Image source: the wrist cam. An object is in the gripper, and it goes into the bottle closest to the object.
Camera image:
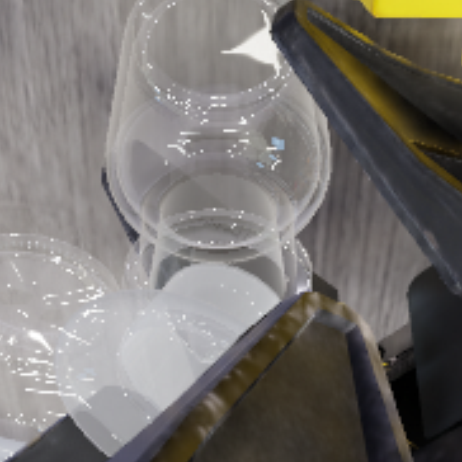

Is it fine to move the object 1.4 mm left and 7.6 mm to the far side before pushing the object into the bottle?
No. Tilt the object's rear end 20 degrees right and 11 degrees to the far side, pivoting on its leading end. Then make that move, and slide it straight in.
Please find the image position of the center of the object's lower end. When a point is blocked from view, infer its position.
(225,317)
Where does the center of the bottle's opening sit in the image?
(217,291)
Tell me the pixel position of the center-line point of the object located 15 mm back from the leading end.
(191,377)
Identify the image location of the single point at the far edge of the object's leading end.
(221,365)
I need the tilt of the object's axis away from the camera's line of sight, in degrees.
43 degrees
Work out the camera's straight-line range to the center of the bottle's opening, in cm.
16.9 cm
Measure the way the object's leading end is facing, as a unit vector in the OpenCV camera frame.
[0.31, -0.32, 0.89]
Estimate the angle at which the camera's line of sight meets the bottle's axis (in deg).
49 degrees
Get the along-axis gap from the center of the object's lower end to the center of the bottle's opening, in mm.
12.3 mm
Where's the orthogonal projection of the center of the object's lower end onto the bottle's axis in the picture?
(217,346)
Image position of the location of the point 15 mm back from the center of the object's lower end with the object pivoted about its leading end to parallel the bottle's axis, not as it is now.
(226,393)
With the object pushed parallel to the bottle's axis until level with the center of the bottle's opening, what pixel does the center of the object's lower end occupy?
(225,261)
